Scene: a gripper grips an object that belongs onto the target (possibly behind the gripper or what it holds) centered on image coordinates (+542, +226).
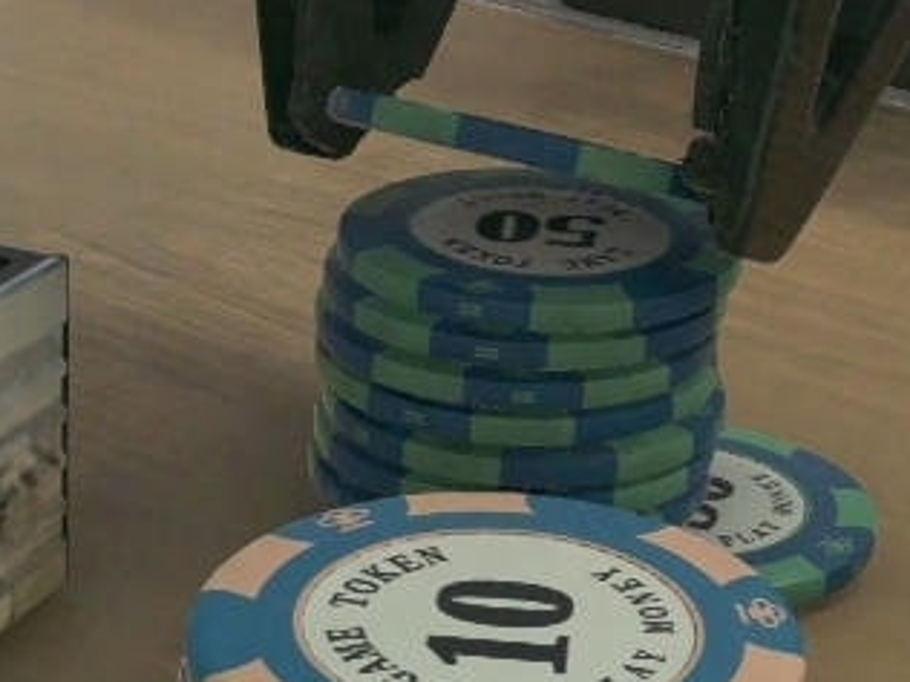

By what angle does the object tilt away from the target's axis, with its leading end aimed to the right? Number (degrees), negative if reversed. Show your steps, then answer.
Leading end at [530, 166]
10 mm back along its center line: [553, 64]
If it were straight, that would be at [537, 65]
The difference has a component of 16.5 px to the right
At about 10.54 px/mm, that's 16.5 / 10.54 = 1.6 mm
Its rear end leans asin(1.6 / 10) = 9° that way, so its leading end points to the left
Answer: -9
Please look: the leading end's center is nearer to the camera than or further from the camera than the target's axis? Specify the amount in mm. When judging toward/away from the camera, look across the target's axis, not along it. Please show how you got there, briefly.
Leading end at [530, 166], target at [542, 226]
Gap along the axis ≈ 7.2 mm
Pushed straight on, it lands at [525, 236]
Its miss has a component of 11.6 px nearer to the camera
Scale that way ≈ 3.39 px/mm
Offset = 11.6 / 3.39 = 3.4 mm
Answer: Nearer, 3.4 mm
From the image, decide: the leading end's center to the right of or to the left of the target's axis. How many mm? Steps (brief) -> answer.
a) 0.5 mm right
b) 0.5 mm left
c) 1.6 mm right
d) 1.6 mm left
Leading end at [530, 166], target at [542, 226]
Gap along the axis ≈ 7.2 mm
Pushed straight on, it lands at [525, 236]
Its miss has a component of 16.2 px to the left
Scale that way ≈ 10.29 px/mm
Offset = 16.2 / 10.29 = 1.6 mm
Answer: d
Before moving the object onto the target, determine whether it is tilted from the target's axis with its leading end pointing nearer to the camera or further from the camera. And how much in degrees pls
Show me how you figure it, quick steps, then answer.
If it were straight, the object would be seen about 72° from end-on
It's seen about 90° from end-on
Its rear end leans 90 - 72 = 18° further from the camera, so its leading end points nearer to the camera
Answer: Nearer, 18°
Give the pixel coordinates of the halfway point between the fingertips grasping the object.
[522, 184]
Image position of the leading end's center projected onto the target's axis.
[547, 156]
